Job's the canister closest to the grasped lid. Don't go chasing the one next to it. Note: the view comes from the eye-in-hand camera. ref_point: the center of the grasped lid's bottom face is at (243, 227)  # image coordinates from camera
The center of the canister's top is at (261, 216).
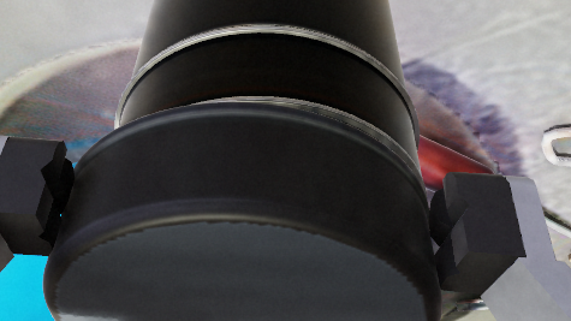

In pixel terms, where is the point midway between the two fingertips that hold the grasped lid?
(252, 165)
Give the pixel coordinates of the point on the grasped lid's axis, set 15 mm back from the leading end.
(240, 286)
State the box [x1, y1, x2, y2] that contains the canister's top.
[102, 100, 428, 296]
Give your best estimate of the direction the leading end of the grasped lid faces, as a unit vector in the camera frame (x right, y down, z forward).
[0.07, -0.71, 0.70]
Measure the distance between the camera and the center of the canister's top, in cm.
15.5 cm
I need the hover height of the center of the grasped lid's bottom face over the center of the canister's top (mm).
8.0
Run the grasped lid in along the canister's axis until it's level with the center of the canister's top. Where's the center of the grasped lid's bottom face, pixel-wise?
(246, 199)
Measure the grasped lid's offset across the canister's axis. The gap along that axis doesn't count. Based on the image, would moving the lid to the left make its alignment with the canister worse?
Yes
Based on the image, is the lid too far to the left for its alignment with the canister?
Yes
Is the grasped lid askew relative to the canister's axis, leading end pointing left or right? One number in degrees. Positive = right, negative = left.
-1
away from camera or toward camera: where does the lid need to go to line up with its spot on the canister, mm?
away from camera, 6.3 mm
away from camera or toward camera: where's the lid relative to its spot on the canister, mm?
toward camera, 6.3 mm
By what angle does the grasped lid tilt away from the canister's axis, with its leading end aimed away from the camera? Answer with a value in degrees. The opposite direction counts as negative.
-1
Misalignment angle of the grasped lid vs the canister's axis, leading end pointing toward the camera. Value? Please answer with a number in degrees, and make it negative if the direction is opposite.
1
